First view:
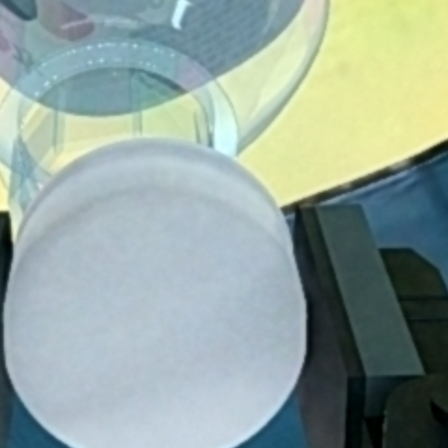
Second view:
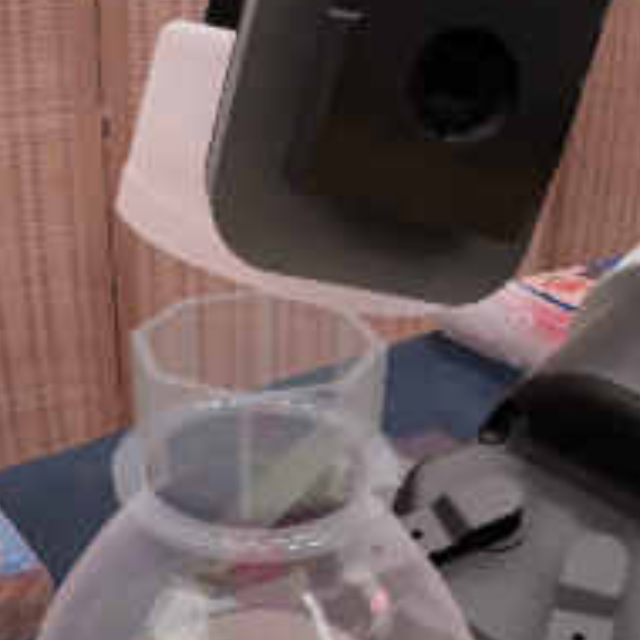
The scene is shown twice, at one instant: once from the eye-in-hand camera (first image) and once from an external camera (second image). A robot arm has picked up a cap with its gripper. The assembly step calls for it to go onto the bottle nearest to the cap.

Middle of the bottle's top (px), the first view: x=118, y=219
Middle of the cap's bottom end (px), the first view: x=153, y=268
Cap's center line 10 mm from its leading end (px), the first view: x=154, y=309
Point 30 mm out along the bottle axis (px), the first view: x=117, y=399
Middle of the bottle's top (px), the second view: x=257, y=337
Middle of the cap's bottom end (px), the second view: x=287, y=241
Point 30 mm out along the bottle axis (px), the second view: x=265, y=37
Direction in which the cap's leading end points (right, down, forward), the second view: [-0.28, 0.85, 0.44]
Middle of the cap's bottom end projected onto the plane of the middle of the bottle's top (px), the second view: x=283, y=353
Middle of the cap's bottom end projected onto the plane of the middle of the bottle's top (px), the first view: x=151, y=206
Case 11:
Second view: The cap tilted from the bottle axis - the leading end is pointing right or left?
Left
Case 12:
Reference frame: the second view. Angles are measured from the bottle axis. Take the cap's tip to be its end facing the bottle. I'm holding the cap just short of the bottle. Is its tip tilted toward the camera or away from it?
Toward the camera.
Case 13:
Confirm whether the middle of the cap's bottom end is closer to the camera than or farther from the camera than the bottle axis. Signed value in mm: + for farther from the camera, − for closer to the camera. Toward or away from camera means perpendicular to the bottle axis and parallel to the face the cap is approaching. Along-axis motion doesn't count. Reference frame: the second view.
-3.7
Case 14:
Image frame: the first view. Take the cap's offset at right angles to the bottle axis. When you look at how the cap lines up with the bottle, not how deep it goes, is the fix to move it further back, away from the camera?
Yes
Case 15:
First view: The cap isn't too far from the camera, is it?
No, it isn't.
